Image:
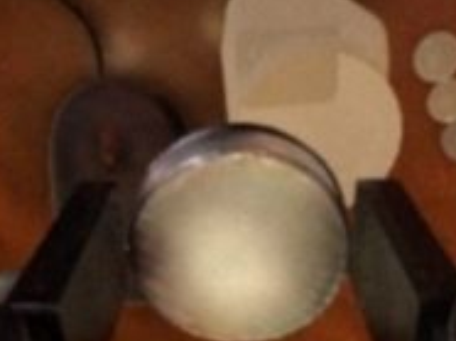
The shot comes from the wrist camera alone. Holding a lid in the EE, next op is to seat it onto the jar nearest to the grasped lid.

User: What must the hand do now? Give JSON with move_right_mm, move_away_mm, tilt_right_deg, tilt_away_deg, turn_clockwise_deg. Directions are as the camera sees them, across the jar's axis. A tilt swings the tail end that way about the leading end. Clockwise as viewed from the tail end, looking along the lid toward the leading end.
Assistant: {"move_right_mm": 19.5, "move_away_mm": -8.8, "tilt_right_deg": 0, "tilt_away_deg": 1, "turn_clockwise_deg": 0}
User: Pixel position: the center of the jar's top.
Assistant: [318, 139]
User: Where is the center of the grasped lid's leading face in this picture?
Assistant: [239, 226]
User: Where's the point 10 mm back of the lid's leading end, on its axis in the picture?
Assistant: [239, 251]
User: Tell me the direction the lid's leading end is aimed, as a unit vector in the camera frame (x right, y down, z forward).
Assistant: [-0.01, -0.48, 0.88]
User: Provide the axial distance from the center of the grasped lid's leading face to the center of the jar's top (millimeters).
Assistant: 19 mm
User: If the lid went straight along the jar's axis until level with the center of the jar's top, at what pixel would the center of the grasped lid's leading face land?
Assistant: [240, 188]
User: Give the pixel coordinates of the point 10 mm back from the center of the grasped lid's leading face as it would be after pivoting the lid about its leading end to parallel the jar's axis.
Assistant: [239, 252]
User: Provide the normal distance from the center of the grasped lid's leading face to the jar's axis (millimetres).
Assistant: 21 mm
